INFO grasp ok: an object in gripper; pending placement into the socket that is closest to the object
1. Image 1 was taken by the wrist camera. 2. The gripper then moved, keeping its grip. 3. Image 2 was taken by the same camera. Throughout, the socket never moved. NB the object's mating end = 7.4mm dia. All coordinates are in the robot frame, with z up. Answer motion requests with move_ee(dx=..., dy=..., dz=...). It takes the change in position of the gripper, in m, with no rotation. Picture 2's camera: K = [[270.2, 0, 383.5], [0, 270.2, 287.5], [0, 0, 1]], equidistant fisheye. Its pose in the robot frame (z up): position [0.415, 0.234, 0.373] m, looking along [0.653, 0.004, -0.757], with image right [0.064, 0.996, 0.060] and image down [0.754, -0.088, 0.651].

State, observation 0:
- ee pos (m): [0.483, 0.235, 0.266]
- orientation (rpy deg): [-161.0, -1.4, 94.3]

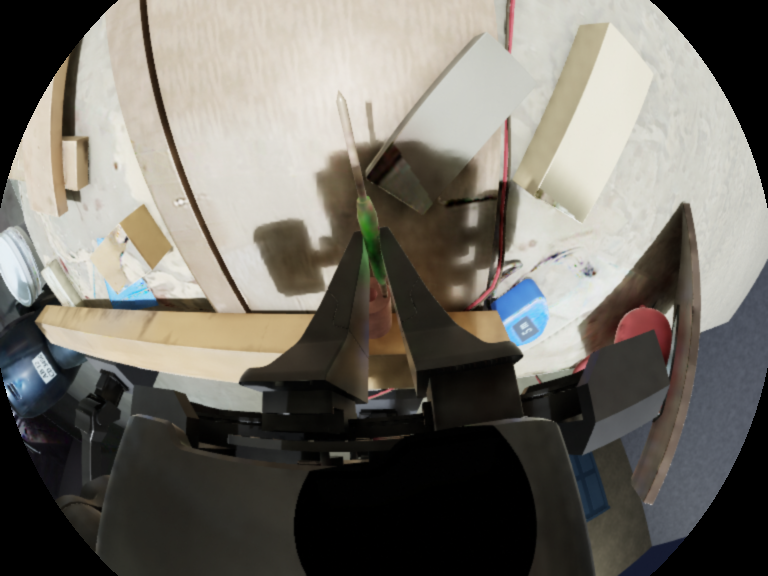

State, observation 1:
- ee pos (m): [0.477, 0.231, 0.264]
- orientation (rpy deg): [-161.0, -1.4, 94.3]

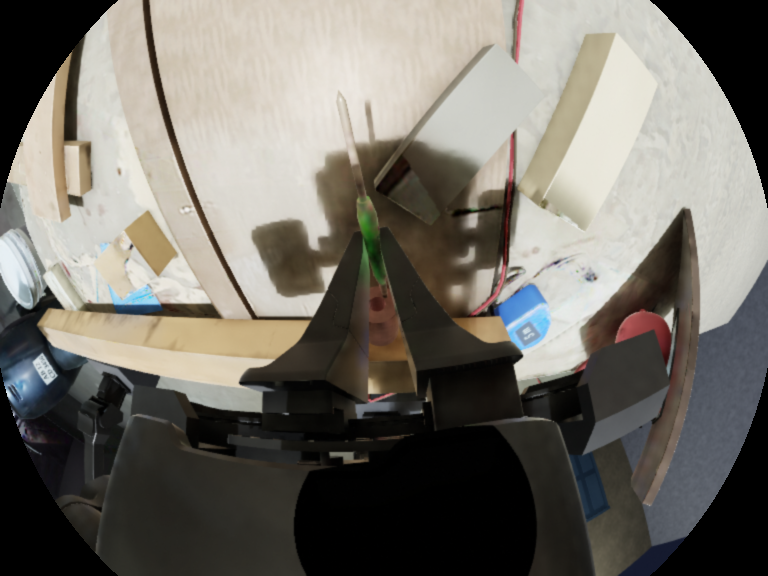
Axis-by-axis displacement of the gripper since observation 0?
[-0.006, -0.004, -0.002]
